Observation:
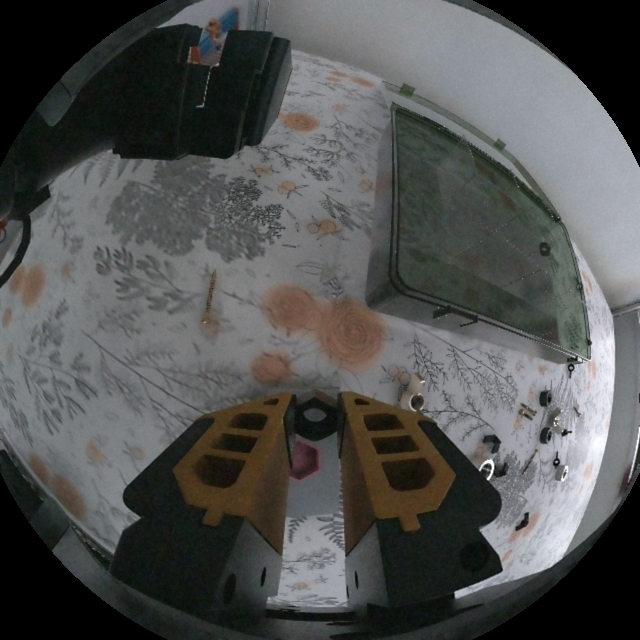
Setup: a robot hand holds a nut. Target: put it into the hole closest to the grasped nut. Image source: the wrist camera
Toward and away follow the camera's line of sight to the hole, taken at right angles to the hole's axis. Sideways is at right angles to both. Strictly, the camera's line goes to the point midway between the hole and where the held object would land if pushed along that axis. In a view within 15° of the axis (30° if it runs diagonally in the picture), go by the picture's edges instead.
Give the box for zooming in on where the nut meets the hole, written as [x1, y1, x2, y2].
[140, 270, 430, 560]
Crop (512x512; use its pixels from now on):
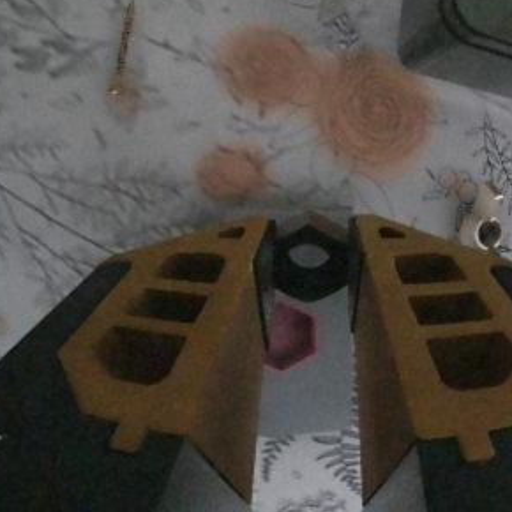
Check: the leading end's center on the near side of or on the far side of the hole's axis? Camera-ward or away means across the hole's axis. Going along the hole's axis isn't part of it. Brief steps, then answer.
Leading end at (309, 247), hole at (281, 337)
Gap along the axis ≈ 33.4 mm
Pushed straight in, it lands at (289, 232)
Its miss has a component of 89.3 px to the near side
Scale that way ≈ 3.03 px/mm
Offset = 89.3 / 3.03 = 29.5 mm
Answer: near side
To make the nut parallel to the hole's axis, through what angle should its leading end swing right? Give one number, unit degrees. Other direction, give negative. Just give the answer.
-18
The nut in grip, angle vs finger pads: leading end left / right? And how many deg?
0°
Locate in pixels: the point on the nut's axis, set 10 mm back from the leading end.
(308, 266)
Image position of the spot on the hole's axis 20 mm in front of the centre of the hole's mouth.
(290, 361)
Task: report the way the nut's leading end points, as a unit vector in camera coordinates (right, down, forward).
[0.01, -0.08, 1.00]
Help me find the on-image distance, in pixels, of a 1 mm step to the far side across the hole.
2.9
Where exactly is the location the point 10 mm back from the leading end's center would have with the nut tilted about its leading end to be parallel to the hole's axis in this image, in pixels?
(317, 253)
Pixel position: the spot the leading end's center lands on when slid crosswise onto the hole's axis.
(298, 381)
